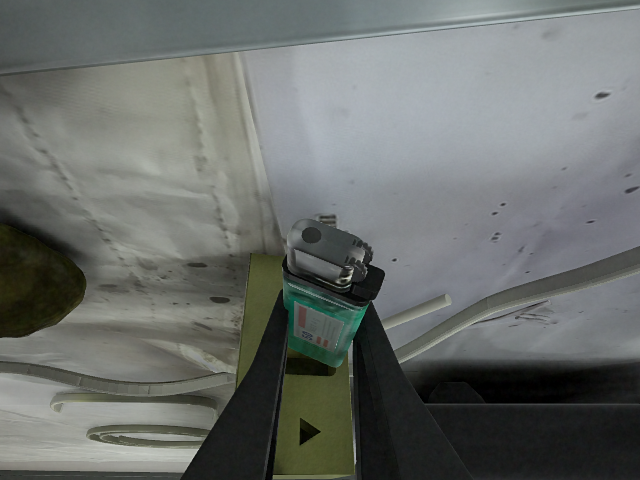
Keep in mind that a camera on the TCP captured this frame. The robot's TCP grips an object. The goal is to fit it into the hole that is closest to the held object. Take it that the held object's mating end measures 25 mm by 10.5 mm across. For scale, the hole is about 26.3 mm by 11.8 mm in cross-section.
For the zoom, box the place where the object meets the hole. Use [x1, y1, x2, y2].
[220, 200, 420, 400]
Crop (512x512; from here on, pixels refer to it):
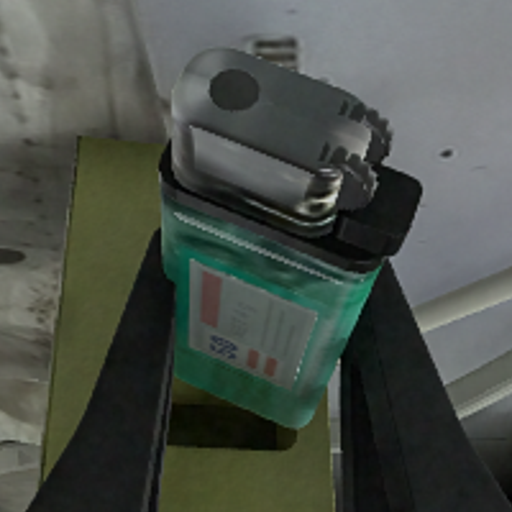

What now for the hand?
Swing the object's rear end 9° right and 2° toward the top of the picture, pivoting on its leading end. Turn it 23° counterclockwise, as seen from its rear end. Shift the object 1.9 mm toward the bottom of the picture. Then push it straight in.

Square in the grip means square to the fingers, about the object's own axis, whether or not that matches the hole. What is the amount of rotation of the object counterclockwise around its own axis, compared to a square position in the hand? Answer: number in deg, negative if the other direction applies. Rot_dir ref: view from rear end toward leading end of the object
-22

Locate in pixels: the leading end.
(244, 374)

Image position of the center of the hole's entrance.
(223, 413)

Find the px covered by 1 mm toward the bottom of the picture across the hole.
5.8

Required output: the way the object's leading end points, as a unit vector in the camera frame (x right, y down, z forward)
[-0.07, 0.54, 0.84]

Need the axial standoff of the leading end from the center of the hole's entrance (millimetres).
15.1

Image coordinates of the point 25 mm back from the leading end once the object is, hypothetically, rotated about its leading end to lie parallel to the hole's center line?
(283, 315)

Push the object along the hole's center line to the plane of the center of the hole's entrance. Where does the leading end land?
(226, 402)
